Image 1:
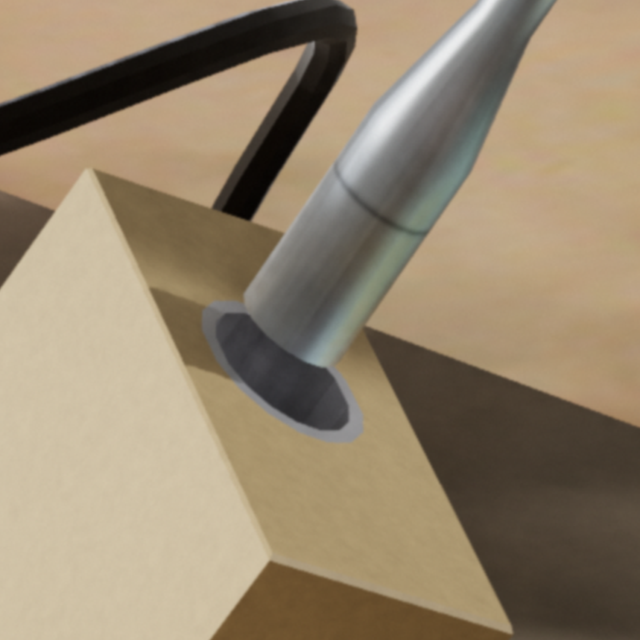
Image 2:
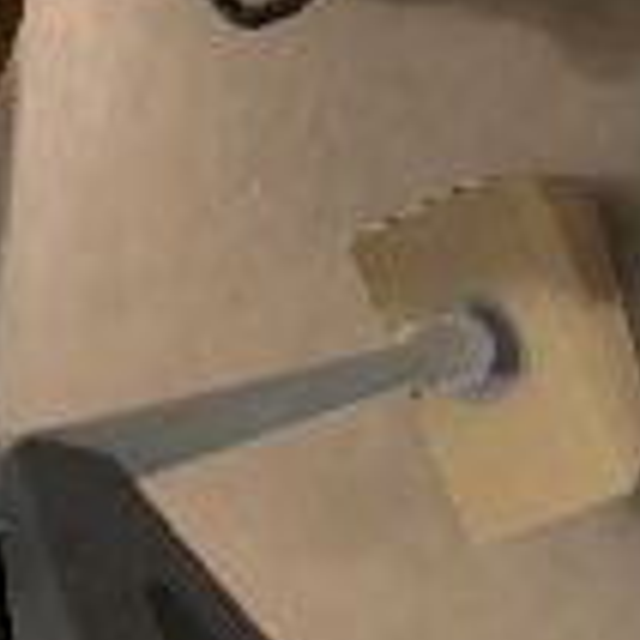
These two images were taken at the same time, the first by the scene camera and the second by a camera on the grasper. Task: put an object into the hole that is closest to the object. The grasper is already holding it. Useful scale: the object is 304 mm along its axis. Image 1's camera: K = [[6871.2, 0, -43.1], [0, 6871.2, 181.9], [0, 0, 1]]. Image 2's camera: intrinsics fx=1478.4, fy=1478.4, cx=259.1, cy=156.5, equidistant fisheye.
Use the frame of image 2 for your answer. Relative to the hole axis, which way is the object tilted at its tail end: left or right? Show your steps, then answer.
Leading end at [463, 347]
50 mm back along its center line: [401, 358]
If it were straight, that would be at [409, 377]
The difference has a component of 8.7 px left
At about 5.51 px/mm, that's 8.7 / 5.51 = 1.6 mm
Its tail end leans asin(1.6 / 50) = 2° that way, so its leading end points right
=> Left
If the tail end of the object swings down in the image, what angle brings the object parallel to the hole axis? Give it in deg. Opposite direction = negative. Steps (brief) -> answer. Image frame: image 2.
Leading end at [463, 347]
50 mm back along its center line: [401, 358]
If it were straight, that would be at [409, 377]
The difference has a component of 18.9 px up in the image
At about 5.6 px/mm, that's 18.9 / 5.6 = 3.4 mm
Its tail end leans asin(3.4 / 50) = 4° that way, so its leading end points down in the image
=> 4
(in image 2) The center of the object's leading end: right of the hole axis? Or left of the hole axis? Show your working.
Leading end at [463, 347], hole at [476, 350]
Gap along the axis ≈ 4.9 mm
Pushed straight in, it lands at [467, 344]
Its miss has a component of 9.1 px left
Scale that way ≈ 4.62 px/mm
Offset = 9.1 / 4.62 = 2.0 mm
=> Left
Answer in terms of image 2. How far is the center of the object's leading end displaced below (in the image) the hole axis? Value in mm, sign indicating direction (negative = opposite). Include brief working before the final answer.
Leading end at [463, 347], hole at [476, 350]
Gap along the axis ≈ 4.9 mm
Pushed straight in, it lands at [467, 344]
Its miss has a component of 5.4 px up in the image
Scale that way ≈ 4.67 px/mm
Offset = 5.4 / 4.67 = 1.2 mm
=> -1.2
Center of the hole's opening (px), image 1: [282, 371]
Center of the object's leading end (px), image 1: [291, 328]
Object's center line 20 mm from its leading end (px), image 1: [377, 198]
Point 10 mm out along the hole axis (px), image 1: [327, 310]
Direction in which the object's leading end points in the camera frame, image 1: [-0.50, 0.79, 0.37]
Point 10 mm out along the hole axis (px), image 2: [467, 355]
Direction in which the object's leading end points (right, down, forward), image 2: [0.35, 0.08, 0.93]
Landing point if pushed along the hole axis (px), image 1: [269, 358]
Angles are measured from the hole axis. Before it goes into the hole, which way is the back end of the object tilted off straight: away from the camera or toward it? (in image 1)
The back end is tilted 3° away from the camera.
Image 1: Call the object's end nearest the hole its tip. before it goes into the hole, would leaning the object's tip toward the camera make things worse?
yes
